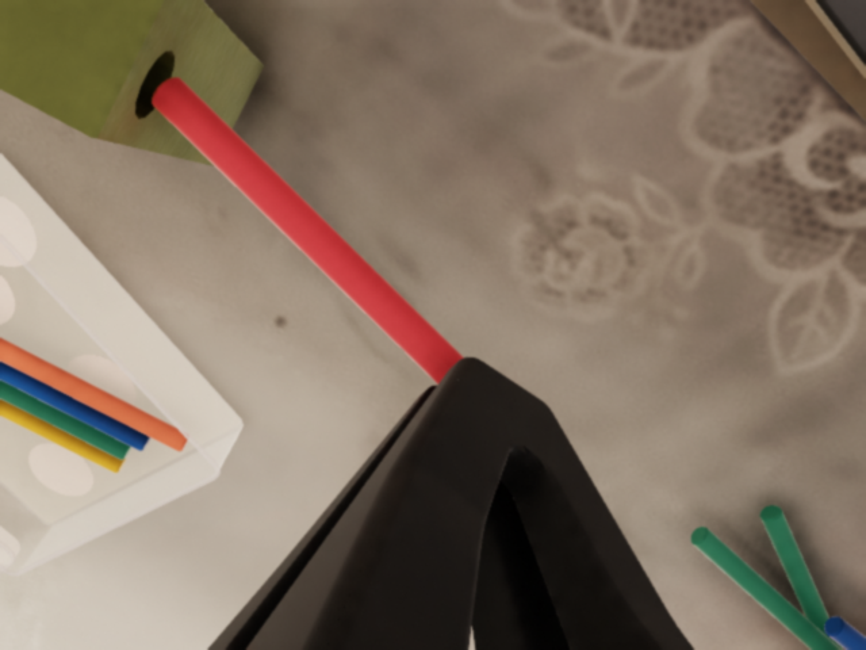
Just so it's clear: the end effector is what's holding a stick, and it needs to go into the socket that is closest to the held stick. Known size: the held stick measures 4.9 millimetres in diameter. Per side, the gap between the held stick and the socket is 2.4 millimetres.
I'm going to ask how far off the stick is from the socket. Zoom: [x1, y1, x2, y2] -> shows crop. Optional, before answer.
[50, 0, 400, 350]
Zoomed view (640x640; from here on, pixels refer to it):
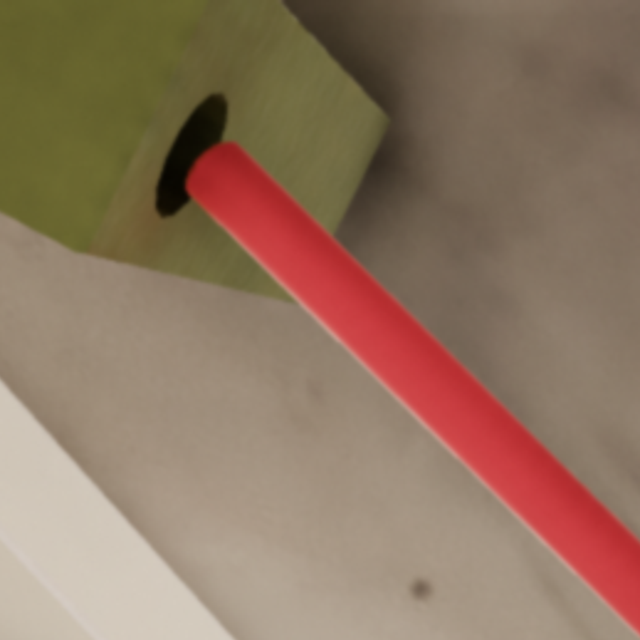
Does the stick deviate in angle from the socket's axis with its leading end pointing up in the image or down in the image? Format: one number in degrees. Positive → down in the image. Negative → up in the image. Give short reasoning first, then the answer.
Leading end at [208, 163]
30 mm back along its center line: [518, 469]
If it were straight, that would be at [591, 372]
The difference has a component of 118.9 px down in the image
At about 14.18 px/mm, that's 118.9 / 14.18 = 8.4 mm
Its tail end leans asin(8.4 / 30) = 16° that way, so its leading end points up in the image
Answer: -16
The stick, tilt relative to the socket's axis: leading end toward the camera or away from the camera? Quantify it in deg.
away, 4 deg
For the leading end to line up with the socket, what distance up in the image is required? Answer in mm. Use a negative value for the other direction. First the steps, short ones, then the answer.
Leading end at [208, 163], socket at [192, 155]
Gap along the axis ≈ 1.3 mm
Pushed straight in, it lands at [190, 154]
Its miss has a component of 0.8 px up in the image
Scale that way ≈ 14.52 px/mm
Offset = 0.8 / 14.52 = 0.1 mm
Answer: -0.1
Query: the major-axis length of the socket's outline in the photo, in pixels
139 px
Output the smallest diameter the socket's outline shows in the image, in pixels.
43 px
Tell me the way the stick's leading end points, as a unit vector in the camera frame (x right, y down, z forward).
[-0.71, -0.70, -0.05]
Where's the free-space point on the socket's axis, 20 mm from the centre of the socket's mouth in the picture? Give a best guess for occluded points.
[449, 296]
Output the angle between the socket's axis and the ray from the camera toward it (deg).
73 deg
